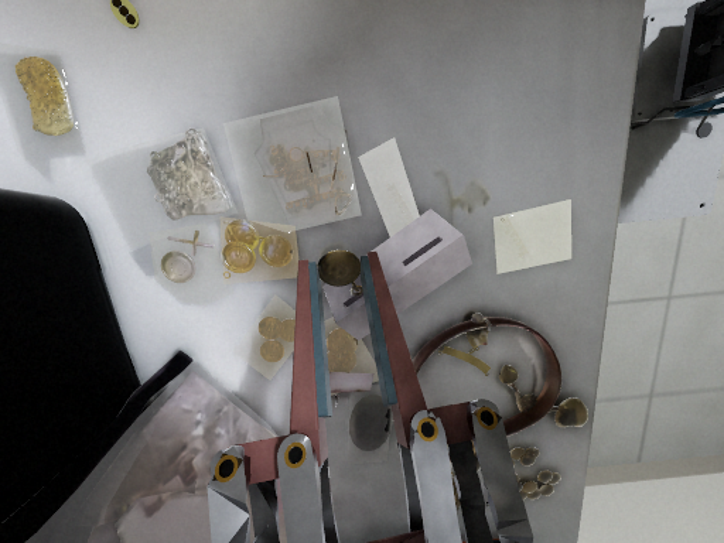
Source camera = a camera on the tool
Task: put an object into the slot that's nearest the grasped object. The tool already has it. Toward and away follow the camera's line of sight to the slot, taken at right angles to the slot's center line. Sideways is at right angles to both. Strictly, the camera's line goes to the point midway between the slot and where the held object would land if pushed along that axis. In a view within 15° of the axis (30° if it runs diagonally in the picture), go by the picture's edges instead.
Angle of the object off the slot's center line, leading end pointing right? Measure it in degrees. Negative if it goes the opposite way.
-5
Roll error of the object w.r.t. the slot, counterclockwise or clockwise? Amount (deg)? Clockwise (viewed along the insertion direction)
clockwise, 9°
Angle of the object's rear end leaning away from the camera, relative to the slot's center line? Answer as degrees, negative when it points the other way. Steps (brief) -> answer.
If it were straight, the object would be seen about 43° from end-on
It's seen about 48° from end-on
Its rear end leans 48 - 43 = 5° away from the camera, so its leading end points towards the camera
So: 5
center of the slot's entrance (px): [361, 293]
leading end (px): [360, 294]
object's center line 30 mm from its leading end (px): [328, 255]
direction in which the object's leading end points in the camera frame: [0.46, 0.64, 0.61]
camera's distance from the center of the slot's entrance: 13.3 cm
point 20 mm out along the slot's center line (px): [340, 273]
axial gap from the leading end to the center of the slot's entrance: 0.2 mm
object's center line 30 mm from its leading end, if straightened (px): [327, 262]
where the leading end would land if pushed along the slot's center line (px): [360, 294]
